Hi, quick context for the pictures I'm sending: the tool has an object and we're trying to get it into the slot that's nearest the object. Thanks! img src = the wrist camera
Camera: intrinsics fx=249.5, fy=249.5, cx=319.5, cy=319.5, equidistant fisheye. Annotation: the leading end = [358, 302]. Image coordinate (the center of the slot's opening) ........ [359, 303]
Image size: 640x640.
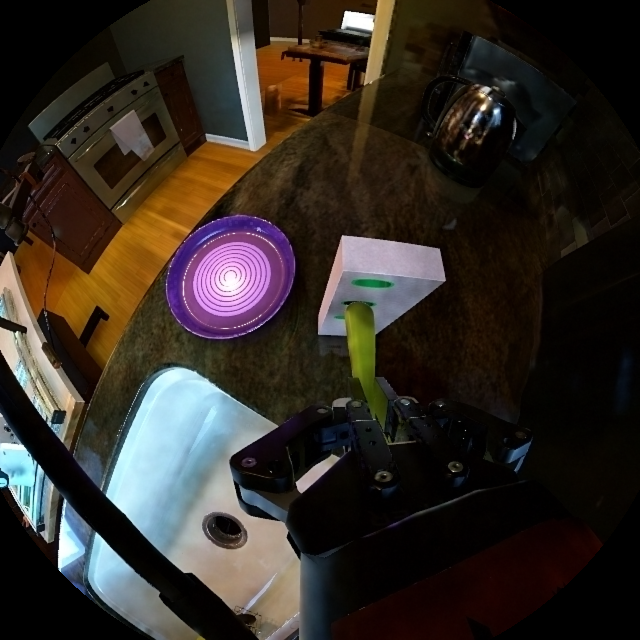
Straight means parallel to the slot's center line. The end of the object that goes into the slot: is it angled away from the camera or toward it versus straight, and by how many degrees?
Away from the camera, 6°

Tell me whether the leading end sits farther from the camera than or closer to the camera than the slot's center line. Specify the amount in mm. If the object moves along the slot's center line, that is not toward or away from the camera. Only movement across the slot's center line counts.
Can't tell exactly from this view: probably between 10.0 mm closer and 0.0 mm. A closer look or another angle would help.

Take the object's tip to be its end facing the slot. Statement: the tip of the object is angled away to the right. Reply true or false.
false

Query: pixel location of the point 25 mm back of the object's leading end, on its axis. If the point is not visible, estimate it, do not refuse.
[360, 332]

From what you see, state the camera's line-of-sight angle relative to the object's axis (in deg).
64

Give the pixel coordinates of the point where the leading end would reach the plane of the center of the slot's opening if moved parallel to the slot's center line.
[358, 300]

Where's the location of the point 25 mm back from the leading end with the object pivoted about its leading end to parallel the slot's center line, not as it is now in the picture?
[359, 333]
